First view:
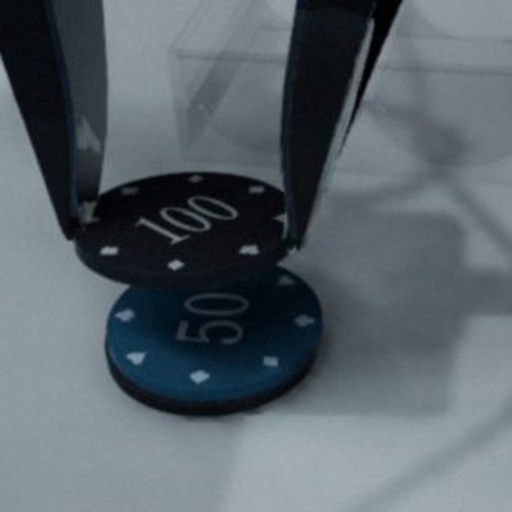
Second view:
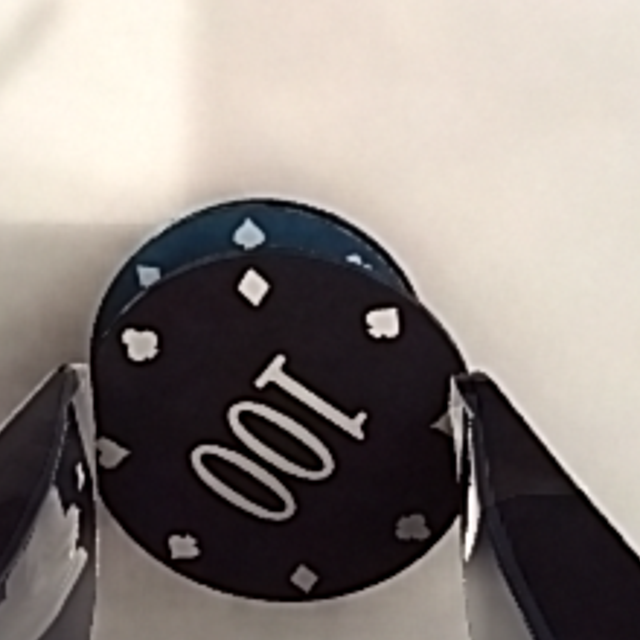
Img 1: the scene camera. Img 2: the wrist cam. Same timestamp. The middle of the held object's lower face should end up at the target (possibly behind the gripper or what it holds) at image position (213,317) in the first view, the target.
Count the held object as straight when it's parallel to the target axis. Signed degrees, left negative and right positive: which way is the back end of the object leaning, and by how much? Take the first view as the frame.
+2°
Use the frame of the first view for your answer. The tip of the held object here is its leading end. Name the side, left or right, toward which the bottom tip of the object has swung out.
left
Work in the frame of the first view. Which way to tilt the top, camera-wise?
Toward the camera.
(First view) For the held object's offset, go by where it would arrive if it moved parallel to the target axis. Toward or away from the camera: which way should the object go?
Toward the camera
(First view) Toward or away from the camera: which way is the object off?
Away from the camera
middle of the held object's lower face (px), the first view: [187, 234]
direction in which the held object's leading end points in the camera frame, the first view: [0.03, 0.88, 0.47]
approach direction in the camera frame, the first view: [0.05, 0.82, 0.56]
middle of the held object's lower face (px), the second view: [280, 429]
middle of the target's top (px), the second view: [257, 373]
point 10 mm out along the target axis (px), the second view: [250, 400]
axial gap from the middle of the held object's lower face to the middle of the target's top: 17.2 mm
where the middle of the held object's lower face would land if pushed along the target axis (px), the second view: [288, 379]
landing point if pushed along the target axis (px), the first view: [195, 314]
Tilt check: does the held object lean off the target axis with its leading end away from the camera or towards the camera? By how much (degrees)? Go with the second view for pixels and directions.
towards, 6°
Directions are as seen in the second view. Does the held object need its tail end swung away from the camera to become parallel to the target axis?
no
